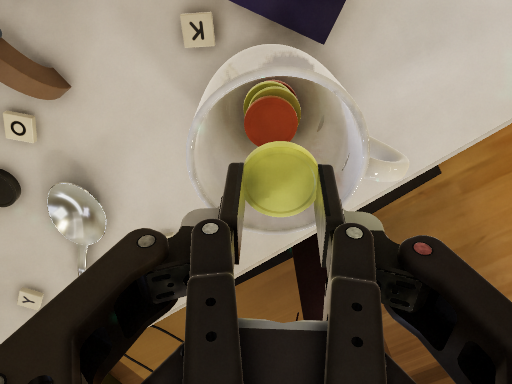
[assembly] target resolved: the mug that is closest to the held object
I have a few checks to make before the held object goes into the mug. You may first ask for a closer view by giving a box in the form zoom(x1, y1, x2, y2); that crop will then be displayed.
zoom(140, 0, 450, 310)
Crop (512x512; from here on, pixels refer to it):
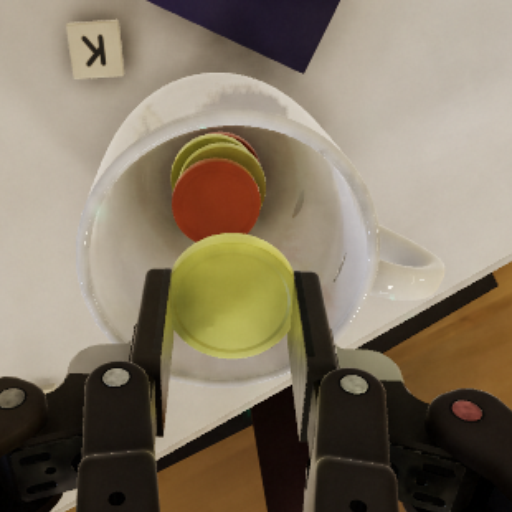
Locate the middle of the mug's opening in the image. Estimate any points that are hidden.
(228,267)
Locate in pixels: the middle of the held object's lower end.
(231,292)
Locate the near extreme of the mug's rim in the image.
(207,125)
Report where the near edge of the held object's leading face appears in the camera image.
(222,232)
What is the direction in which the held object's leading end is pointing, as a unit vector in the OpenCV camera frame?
[0.05, -0.50, 0.86]
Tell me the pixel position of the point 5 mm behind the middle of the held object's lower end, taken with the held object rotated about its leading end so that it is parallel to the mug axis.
(232,302)
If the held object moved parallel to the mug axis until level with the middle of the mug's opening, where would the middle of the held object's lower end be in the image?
(228,269)
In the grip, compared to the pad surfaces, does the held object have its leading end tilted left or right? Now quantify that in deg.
0 degrees
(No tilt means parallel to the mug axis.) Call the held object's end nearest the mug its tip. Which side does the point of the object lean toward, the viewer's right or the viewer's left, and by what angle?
The viewer's right, 4°
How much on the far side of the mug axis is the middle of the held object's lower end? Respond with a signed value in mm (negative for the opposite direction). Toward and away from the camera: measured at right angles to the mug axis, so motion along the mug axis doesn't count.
0.7
